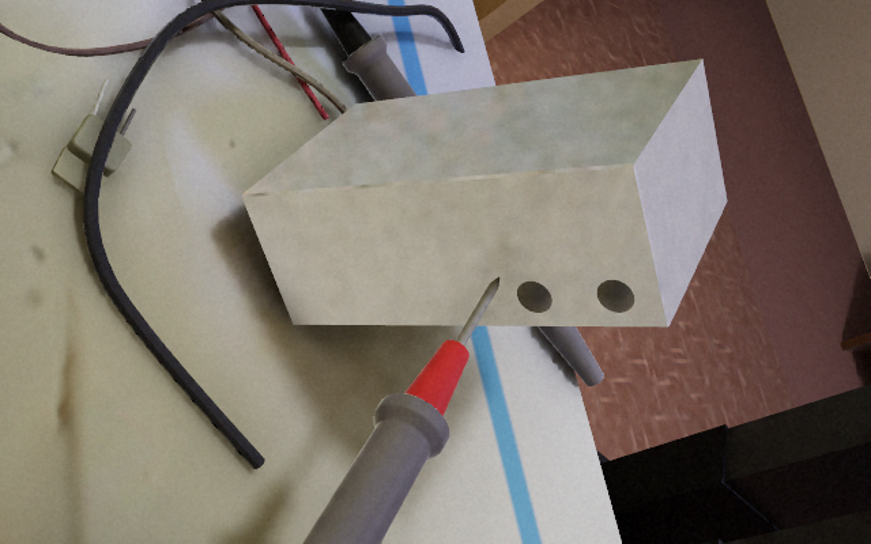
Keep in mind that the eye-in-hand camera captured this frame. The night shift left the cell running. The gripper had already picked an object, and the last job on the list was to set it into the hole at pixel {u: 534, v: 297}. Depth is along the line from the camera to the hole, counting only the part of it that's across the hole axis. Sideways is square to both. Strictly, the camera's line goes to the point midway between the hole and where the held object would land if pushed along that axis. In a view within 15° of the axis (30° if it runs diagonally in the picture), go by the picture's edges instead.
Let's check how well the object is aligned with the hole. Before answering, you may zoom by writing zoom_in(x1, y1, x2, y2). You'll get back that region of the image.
zoom_in(400, 220, 590, 410)
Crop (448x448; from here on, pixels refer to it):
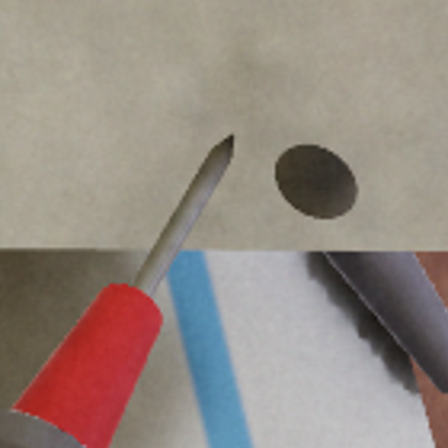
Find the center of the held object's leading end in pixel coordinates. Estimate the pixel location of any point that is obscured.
(234, 132)
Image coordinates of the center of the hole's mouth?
(315, 182)
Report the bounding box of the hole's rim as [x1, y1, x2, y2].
[274, 144, 357, 219]
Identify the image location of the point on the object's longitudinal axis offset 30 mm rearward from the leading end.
(89, 378)
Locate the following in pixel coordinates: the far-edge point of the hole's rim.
(295, 209)
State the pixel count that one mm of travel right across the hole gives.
11.8
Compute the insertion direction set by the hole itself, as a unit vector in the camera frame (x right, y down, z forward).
[0.43, -0.51, 0.74]
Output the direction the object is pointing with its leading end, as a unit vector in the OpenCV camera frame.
[0.42, -0.63, 0.66]
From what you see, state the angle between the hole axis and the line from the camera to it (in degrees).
40°
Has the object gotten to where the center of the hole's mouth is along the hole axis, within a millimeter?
yes
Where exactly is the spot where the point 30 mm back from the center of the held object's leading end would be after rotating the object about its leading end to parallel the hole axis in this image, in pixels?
(84, 337)
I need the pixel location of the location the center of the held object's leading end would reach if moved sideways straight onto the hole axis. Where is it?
(315, 182)
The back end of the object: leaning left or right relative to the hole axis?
right
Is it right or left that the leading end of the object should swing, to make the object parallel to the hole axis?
right
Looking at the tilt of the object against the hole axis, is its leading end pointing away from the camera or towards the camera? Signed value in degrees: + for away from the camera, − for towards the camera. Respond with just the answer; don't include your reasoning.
-7
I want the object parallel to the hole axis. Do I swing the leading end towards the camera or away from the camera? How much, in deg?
away, 7°
